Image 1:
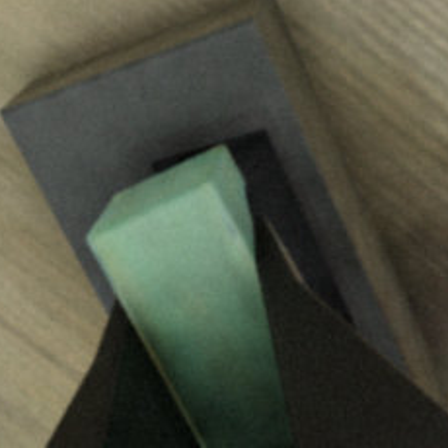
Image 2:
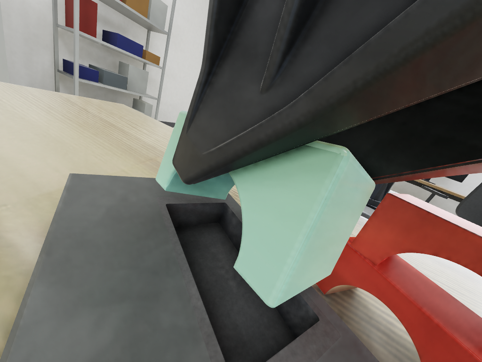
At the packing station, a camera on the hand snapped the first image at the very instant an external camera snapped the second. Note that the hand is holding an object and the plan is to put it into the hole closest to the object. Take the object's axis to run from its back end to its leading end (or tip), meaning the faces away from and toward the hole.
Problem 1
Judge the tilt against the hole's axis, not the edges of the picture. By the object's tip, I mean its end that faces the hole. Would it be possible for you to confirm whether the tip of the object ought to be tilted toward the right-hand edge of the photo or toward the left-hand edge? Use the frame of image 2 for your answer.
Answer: It ought to be tilted toward the right-hand edge.
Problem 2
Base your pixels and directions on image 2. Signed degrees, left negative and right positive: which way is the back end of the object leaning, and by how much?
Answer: +2°
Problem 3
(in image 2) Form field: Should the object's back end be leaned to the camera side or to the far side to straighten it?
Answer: The back end should be leaned 13° to the camera side.
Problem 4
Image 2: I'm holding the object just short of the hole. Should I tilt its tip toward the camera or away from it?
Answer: Away from the camera.
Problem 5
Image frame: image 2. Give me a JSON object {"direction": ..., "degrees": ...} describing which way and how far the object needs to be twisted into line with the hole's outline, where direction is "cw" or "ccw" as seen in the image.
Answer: {"direction": "cw", "degrees": 6}
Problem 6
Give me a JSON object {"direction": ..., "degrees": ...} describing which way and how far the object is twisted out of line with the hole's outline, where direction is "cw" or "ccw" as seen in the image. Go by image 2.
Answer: {"direction": "ccw", "degrees": 6}
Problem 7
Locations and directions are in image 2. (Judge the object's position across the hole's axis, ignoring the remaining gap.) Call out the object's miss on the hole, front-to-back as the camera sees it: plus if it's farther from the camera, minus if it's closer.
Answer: -1.3 mm
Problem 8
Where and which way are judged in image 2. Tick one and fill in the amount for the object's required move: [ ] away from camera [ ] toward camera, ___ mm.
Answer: Away from camera, 1.3 mm
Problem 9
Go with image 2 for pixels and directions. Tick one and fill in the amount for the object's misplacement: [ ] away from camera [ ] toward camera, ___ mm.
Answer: Toward camera, 1.3 mm
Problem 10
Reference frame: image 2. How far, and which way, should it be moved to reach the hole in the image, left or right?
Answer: 3.8 mm right
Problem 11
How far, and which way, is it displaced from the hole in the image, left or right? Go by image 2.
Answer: 3.8 mm left
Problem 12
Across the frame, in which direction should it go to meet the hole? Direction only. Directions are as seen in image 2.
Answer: right
